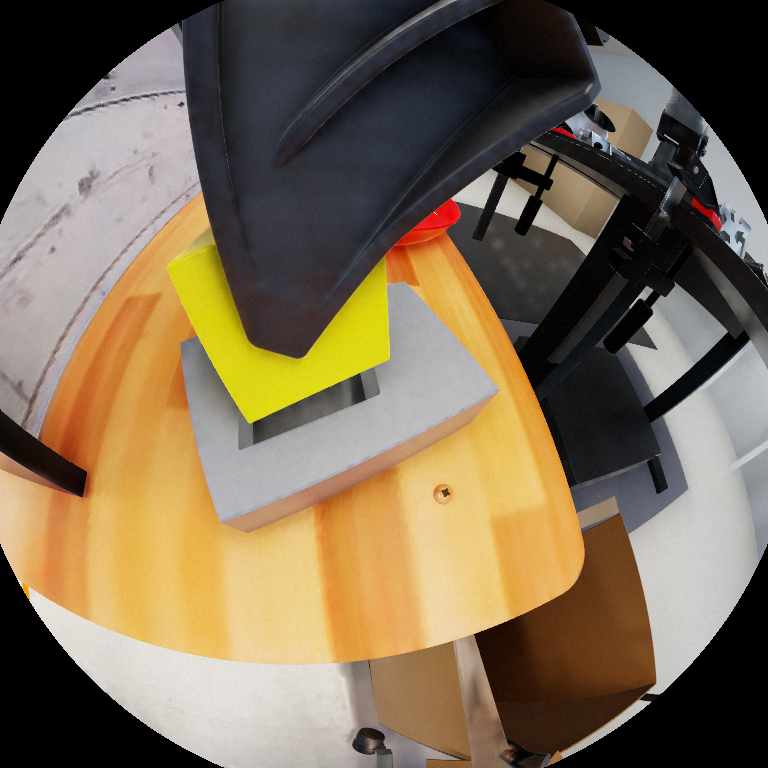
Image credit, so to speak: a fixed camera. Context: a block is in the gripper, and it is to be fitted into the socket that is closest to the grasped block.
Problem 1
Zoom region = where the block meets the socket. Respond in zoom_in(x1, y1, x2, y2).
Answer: zoom_in(190, 270, 510, 590)
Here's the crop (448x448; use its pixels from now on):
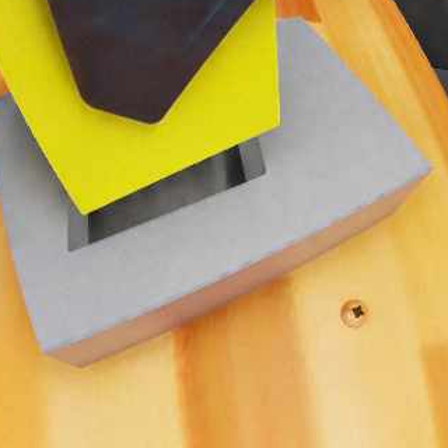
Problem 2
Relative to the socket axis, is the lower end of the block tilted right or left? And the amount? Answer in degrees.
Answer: 12 degrees right
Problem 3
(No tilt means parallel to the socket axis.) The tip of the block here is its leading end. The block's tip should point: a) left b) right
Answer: a
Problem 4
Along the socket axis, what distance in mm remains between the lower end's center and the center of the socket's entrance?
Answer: 6 mm
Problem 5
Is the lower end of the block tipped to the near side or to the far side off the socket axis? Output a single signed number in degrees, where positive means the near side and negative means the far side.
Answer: 11
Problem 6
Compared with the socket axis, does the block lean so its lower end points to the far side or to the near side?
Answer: near side
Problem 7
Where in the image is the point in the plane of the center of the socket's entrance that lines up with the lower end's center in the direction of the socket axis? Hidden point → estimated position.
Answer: (180, 137)
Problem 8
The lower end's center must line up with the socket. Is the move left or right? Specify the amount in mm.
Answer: 3 mm left
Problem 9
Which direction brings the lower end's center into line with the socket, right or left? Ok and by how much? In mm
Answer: 3 mm left
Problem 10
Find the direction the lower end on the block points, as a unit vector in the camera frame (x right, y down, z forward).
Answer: [0.05, 0.69, 0.73]
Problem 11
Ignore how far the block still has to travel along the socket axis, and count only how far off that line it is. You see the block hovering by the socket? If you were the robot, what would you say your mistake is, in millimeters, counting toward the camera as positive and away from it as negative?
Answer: -1 mm
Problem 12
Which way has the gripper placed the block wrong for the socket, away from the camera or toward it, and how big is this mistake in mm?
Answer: Away from the camera, 1 mm.
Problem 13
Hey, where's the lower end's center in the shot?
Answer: (180, 117)
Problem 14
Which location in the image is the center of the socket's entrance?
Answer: (165, 142)
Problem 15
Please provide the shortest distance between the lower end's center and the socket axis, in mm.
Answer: 3
